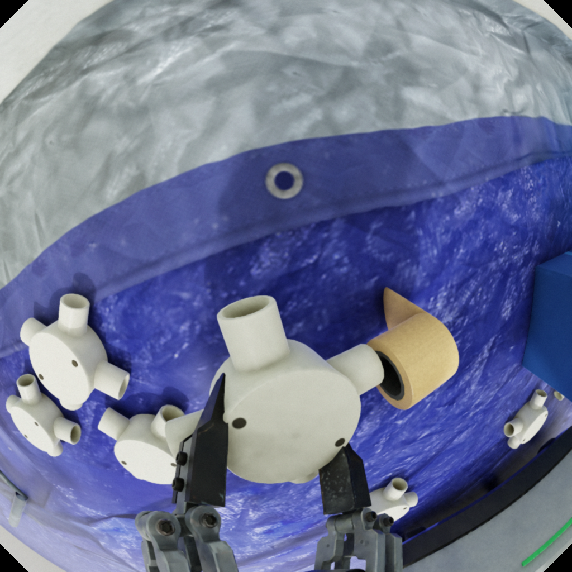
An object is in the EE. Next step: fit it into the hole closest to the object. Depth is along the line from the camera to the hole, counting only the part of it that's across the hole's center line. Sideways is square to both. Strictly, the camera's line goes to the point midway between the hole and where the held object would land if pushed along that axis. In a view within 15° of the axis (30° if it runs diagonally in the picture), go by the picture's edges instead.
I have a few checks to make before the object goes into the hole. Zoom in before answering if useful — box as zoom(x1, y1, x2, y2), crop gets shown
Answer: zoom(160, 250, 440, 530)
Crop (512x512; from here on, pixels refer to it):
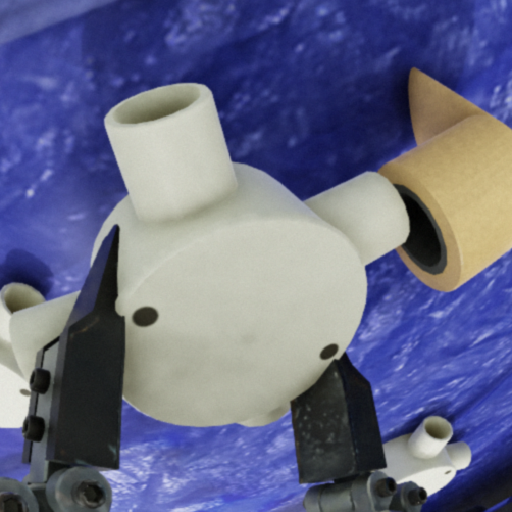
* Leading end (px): x=384, y=207
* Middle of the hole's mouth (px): x=414, y=230
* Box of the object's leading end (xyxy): [361, 170, 410, 243]
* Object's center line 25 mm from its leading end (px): x=313, y=244
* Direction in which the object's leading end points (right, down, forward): [0.91, -0.31, 0.28]
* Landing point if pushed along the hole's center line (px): x=396, y=201

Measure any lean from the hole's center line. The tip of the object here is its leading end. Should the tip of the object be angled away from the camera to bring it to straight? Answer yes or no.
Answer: no

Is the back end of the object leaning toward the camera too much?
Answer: Yes

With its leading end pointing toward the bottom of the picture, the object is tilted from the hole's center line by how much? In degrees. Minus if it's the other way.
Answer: 0

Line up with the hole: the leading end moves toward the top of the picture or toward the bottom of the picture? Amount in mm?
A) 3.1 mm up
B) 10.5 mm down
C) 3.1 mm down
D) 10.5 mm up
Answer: B

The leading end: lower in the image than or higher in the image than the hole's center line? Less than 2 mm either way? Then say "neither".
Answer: Higher
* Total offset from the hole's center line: 10.6 mm
